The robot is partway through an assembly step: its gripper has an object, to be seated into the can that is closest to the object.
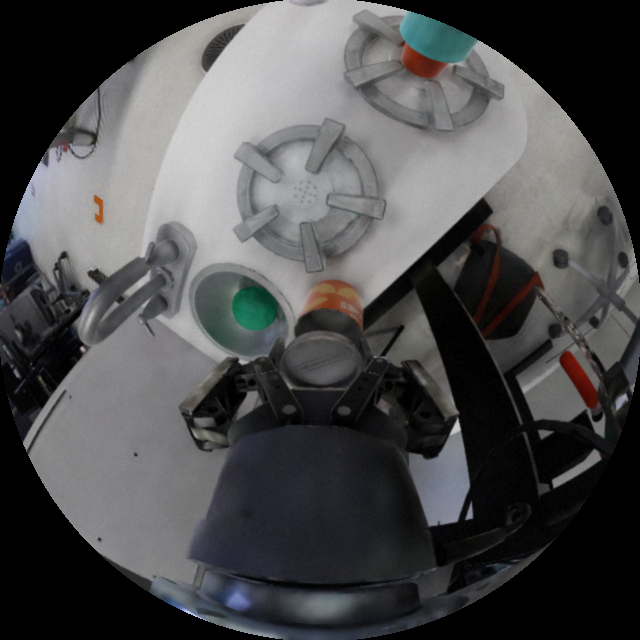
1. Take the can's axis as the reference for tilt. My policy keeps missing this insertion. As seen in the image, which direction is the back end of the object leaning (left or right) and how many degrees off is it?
Right, 8 degrees

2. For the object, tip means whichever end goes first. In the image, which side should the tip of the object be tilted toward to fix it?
Right

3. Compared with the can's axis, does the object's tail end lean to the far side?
No

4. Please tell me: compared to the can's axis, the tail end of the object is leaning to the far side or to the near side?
Near side

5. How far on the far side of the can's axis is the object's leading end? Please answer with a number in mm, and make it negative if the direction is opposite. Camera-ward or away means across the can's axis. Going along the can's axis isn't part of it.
-3

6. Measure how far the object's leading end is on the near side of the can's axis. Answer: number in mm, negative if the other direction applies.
3
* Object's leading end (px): [321, 360]
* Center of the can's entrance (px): [327, 337]
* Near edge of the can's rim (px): [333, 309]
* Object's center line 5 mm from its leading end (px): [321, 365]
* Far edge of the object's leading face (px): [316, 384]
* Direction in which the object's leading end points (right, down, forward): [0.01, -0.55, 0.84]
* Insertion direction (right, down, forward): [0.16, -0.59, 0.79]
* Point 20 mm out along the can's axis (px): [324, 352]
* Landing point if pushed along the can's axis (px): [327, 334]
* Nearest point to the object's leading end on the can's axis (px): [322, 363]
